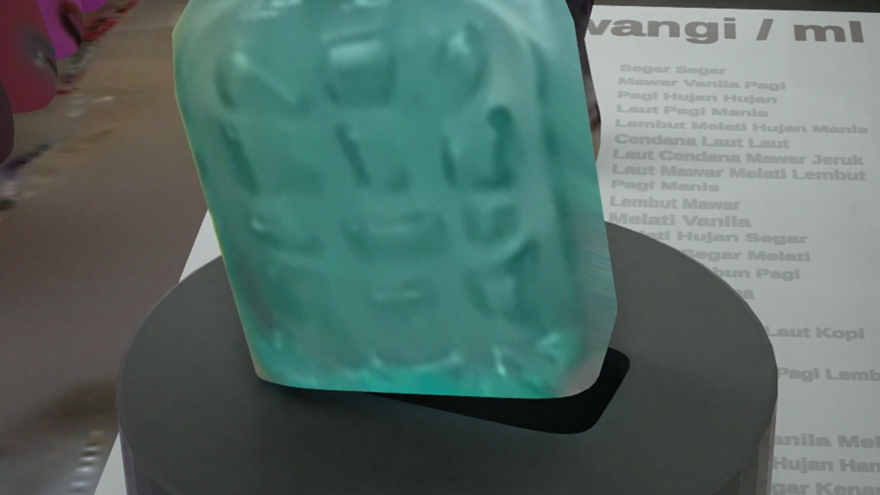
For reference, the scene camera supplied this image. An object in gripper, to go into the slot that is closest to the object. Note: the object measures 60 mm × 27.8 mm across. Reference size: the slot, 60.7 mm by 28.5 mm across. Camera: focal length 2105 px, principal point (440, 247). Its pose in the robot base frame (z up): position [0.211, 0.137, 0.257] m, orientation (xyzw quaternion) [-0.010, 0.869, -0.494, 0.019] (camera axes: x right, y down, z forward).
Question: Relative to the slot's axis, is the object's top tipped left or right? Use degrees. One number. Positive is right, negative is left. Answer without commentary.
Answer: -8
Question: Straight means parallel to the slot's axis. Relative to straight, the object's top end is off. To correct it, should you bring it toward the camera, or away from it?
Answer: away
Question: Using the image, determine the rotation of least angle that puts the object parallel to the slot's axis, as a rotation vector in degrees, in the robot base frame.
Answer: [7, -8, 0]
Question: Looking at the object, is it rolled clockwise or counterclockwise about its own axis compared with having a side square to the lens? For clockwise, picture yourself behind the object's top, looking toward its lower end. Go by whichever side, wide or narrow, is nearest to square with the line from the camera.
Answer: clockwise
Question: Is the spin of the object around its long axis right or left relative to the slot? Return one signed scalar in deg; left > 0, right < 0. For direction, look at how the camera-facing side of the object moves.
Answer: -8
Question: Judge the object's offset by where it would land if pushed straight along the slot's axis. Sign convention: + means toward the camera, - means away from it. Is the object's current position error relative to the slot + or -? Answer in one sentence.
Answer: The error is +.
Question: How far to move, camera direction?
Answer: 2.4 mm away from the camera.
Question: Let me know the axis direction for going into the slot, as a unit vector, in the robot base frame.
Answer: [0.00, 0.00, -1.00]
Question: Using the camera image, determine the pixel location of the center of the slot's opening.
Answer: (446, 359)
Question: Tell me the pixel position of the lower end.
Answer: (437, 345)
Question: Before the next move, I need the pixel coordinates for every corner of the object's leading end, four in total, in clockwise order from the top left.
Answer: (298, 289), (623, 299), (592, 407), (249, 391)
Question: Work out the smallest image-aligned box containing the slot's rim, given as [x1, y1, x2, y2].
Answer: [250, 285, 640, 443]
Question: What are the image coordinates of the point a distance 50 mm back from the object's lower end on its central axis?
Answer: (382, 100)
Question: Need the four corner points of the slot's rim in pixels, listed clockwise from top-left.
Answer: (323, 285), (640, 351), (584, 443), (250, 366)
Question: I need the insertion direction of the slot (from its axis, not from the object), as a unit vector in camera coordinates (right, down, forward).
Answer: [0.02, 0.86, 0.51]
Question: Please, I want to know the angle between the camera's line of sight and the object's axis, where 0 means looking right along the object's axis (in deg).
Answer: 51 deg
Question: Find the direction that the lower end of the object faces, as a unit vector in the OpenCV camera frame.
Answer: [0.17, 0.79, 0.59]
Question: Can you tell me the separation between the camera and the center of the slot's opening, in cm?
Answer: 36.2 cm
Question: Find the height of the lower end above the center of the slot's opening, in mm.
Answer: 4.5 mm
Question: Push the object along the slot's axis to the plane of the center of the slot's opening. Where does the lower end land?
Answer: (437, 367)
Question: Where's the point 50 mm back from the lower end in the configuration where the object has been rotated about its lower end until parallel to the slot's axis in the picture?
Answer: (429, 79)
